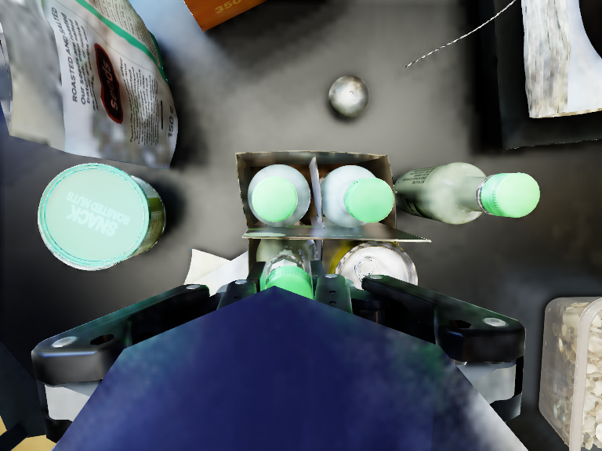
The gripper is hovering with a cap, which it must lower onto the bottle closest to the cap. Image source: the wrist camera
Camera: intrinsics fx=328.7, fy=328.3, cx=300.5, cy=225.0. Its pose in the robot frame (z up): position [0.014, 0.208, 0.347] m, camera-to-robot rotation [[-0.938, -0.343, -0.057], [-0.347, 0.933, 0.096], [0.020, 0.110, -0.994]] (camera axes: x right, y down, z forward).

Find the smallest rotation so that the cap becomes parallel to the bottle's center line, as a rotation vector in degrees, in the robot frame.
[0, 0, 0]
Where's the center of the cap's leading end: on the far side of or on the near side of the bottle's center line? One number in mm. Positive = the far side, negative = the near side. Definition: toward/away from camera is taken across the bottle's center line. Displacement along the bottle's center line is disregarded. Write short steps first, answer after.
Leading end at [289, 288], bottle at [284, 281]
Gap along the axis ≈ 12.8 mm
Pushed straight on, it lands at [289, 281]
Its miss has a component of 0.7 px to the near side
Scale that way ≈ 1.7 px/mm
Offset = 0.7 / 1.7 = 0.4 mm
Answer: -0.4
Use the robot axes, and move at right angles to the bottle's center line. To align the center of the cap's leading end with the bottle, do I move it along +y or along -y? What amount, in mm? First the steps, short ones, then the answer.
Move right ≈ -3.0 mm, along [-0.96, -0.27, 0.00]
Move to the far side ≈ 0.4 mm, along [-0.27, 0.96, 0.00]
y: -3.0 × -0.27 + 0.4 × 0.96 = 1.2 mm
Answer: +y, 1.2 mm
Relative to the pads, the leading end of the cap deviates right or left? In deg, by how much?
Can't tell exactly from this view: probably between 12 degrees left and 17 degrees right. A closer look or another angle would help.
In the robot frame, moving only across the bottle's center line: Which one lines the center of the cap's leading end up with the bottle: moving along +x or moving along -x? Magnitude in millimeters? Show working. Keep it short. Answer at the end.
Move right ≈ -3.0 mm, along [-0.96, -0.27, 0.00]
Move to the far side ≈ 0.4 mm, along [-0.27, 0.96, 0.00]
x: -3.0 × -0.96 + 0.4 × -0.27 = 2.8 mm
Answer: +x, 2.8 mm
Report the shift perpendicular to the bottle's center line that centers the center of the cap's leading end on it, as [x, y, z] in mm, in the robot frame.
[2.8, 1.2, 0.0]
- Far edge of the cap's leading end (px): [287, 311]
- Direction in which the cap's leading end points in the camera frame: [-0.03, -0.11, 0.99]
